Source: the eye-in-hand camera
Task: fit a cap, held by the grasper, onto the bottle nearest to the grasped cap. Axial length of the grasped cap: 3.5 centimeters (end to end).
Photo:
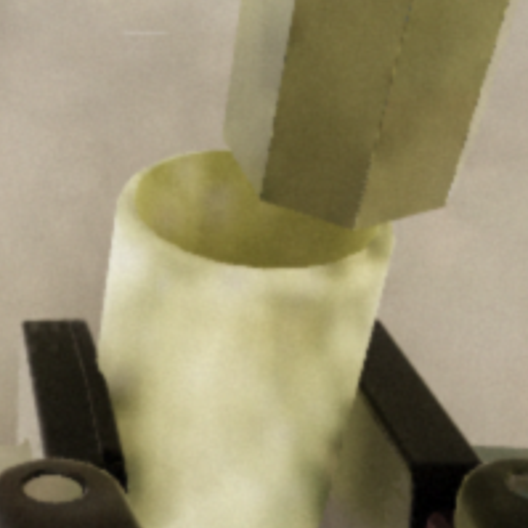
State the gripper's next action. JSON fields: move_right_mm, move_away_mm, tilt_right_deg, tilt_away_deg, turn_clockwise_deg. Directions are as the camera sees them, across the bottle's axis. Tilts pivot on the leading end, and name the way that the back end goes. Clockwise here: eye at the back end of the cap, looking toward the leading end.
{"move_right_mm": 6.6, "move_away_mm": 0.5, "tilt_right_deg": -1, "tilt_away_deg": 17, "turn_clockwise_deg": 0}
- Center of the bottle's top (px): (346, 142)
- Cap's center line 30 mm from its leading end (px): (215, 460)
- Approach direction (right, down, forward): [-0.08, -0.62, -0.78]
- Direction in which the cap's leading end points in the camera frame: [-0.01, -0.82, -0.57]
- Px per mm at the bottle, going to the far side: 8.1

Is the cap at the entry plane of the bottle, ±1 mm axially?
No
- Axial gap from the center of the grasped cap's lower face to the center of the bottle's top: 9.0 mm
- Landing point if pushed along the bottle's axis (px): (267, 134)
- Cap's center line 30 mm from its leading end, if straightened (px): (222, 400)
